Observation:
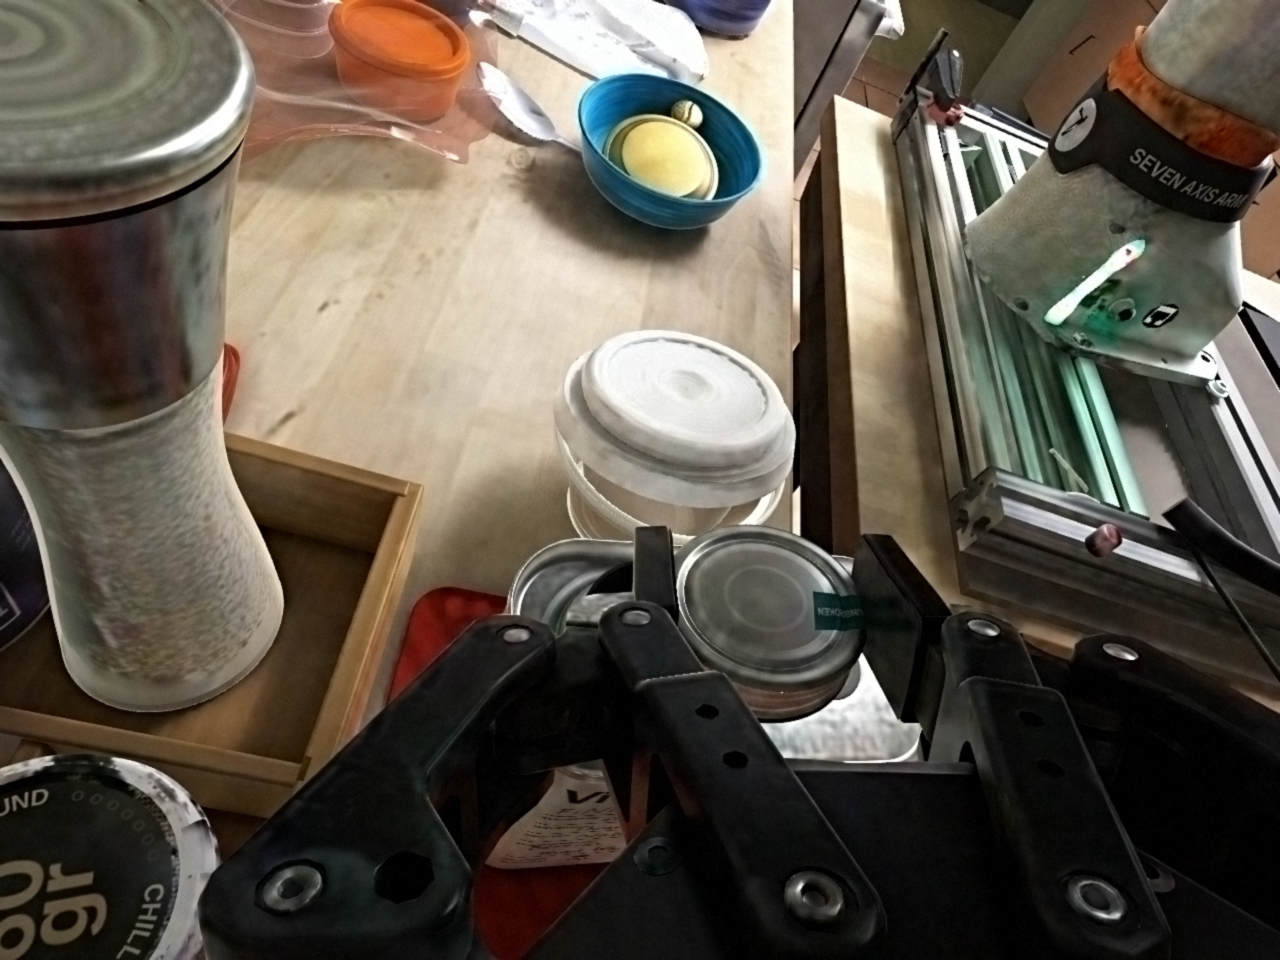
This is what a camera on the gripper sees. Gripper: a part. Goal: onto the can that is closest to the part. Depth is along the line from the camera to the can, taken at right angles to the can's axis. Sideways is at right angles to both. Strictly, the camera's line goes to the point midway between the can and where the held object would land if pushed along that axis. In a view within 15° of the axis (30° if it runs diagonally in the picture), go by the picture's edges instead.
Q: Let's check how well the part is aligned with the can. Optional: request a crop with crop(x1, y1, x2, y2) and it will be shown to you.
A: crop(430, 390, 980, 940)
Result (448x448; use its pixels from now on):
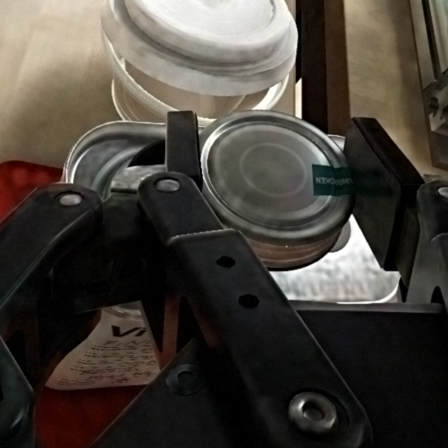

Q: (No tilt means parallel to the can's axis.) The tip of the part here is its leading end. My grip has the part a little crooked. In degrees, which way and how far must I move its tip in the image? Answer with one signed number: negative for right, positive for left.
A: 16°

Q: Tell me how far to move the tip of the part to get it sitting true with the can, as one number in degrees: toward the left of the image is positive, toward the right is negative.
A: 16°

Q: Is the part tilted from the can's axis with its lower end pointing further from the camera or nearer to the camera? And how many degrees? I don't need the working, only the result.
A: 0°

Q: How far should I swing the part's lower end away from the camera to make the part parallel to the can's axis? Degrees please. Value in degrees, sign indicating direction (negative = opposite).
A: 0
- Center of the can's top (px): (187, 197)
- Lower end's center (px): (263, 199)
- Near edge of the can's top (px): (143, 241)
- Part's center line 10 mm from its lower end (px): (271, 175)
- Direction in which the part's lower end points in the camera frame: [-0.10, 0.73, 0.67]
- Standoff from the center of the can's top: 15 mm
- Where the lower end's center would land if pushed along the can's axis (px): (241, 220)
